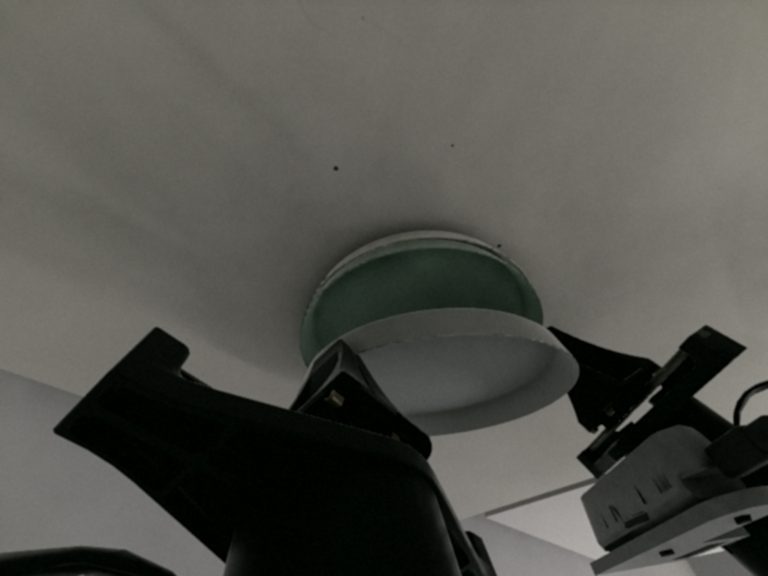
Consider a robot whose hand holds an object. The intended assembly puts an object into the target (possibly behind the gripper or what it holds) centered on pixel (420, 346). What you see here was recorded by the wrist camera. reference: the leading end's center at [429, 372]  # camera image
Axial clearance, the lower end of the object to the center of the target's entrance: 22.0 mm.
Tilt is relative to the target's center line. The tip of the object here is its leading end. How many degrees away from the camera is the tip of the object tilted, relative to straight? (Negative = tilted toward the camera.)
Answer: -12°
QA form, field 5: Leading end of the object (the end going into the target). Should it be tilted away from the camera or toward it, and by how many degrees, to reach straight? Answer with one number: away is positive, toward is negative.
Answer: 12°
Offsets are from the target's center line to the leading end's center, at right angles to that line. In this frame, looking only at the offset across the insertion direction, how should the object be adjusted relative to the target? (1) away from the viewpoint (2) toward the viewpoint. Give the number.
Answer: 2
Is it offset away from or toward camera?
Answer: Away
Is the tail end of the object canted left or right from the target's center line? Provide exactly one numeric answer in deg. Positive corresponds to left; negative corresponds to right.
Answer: 3
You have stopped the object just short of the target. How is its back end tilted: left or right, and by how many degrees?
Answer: Left, 3°
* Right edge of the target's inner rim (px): [539, 325]
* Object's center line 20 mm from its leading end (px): [433, 399]
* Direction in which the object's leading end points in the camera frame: [-0.06, -0.78, 0.62]
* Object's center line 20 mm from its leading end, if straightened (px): [434, 396]
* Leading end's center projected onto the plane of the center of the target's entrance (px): [424, 348]
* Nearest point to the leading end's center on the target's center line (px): [424, 370]
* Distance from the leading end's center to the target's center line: 4.5 mm
